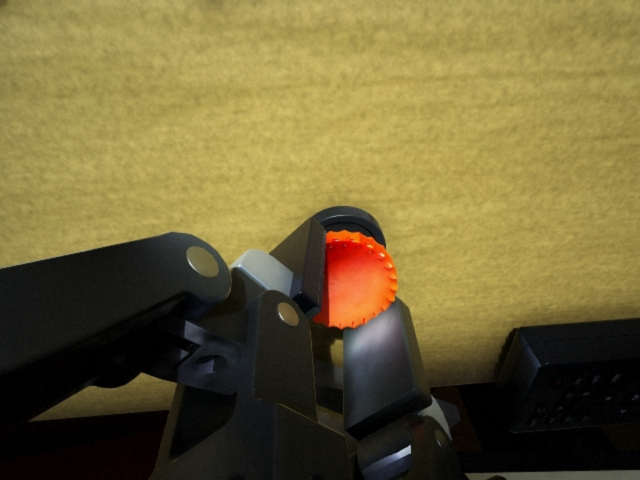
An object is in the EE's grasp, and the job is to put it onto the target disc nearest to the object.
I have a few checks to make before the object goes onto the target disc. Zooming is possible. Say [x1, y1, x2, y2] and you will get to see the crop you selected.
[230, 150, 430, 350]
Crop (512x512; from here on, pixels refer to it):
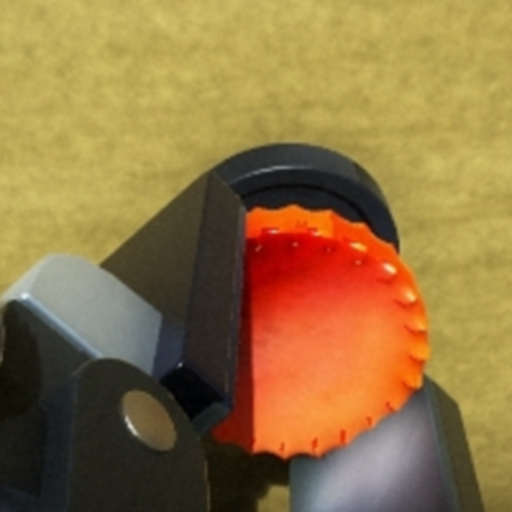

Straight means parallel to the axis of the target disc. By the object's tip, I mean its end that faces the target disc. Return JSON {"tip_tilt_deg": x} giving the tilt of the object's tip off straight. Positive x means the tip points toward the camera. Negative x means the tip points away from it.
{"tip_tilt_deg": -8}

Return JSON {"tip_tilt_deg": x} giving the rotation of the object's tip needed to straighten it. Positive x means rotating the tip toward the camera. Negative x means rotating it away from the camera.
{"tip_tilt_deg": 8}

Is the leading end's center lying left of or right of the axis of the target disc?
Left

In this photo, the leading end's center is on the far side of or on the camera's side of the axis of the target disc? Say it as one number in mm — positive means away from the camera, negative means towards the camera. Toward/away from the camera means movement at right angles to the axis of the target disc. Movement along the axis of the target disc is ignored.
-6.5

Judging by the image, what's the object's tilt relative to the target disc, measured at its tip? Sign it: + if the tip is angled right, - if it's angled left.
6°

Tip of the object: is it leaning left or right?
Right.
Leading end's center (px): [289, 322]
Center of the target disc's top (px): [287, 264]
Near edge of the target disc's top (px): [270, 167]
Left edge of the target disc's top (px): [174, 283]
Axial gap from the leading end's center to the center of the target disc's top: 19.8 mm
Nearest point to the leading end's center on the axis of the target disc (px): [304, 360]
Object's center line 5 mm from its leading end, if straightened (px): [293, 350]
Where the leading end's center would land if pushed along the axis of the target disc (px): [273, 228]
